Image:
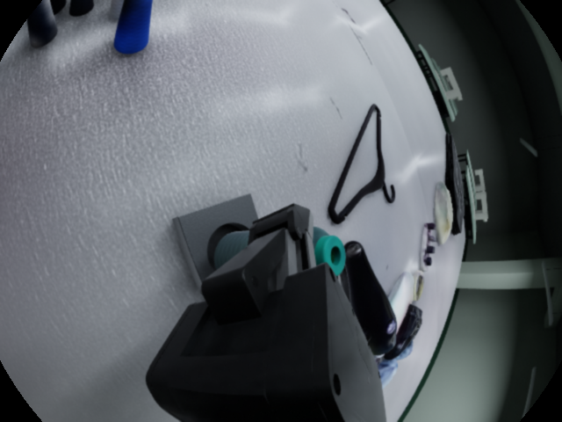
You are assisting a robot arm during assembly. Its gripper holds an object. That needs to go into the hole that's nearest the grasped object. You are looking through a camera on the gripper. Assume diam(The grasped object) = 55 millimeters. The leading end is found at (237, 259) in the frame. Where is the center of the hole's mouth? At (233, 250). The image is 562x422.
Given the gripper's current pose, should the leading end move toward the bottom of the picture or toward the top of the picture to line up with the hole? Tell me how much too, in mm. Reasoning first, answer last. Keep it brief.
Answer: Leading end at (237, 259), hole at (233, 250)
Gap along the axis ≈ 10.1 mm
Pushed straight in, it lands at (233, 258)
Its miss has a component of 7.4 px toward the bottom of the picture
Scale that way ≈ 0.96 px/mm
Offset = 7.4 / 0.96 = 7.7 mm
Answer: 7.7 mm up
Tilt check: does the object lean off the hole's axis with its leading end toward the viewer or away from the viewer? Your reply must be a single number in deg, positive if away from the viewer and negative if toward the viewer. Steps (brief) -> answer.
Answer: Leading end at (237, 259)
50 mm back along its center line: (270, 258)
If it were straight, that would be at (263, 265)
The difference has a component of 6.1 px away from the viewer
At about 1.04 px/mm, that's 6.1 / 1.04 = 5.9 mm
Its tail end leans asin(5.9 / 50) = 7° that way, so its leading end points toward the viewer
Answer: -7
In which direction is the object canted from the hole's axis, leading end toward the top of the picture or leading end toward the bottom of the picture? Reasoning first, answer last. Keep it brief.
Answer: Leading end at (237, 259)
50 mm back along its center line: (270, 258)
If it were straight, that would be at (263, 265)
The difference has a component of 7.7 px toward the top of the picture
At about 1.23 px/mm, that's 7.7 / 1.23 = 6.3 mm
Its tail end leans asin(6.3 / 50) = 7° that way, so its leading end points toward the bottom of the picture
Answer: Down
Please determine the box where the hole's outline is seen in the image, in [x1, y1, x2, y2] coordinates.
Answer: [207, 222, 258, 278]
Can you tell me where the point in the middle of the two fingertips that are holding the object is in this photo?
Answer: (309, 248)
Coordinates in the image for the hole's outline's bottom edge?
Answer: (228, 278)
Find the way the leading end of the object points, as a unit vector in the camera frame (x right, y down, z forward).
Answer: [-0.69, 0.18, 0.70]
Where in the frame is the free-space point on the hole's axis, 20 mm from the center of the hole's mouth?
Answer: (242, 252)
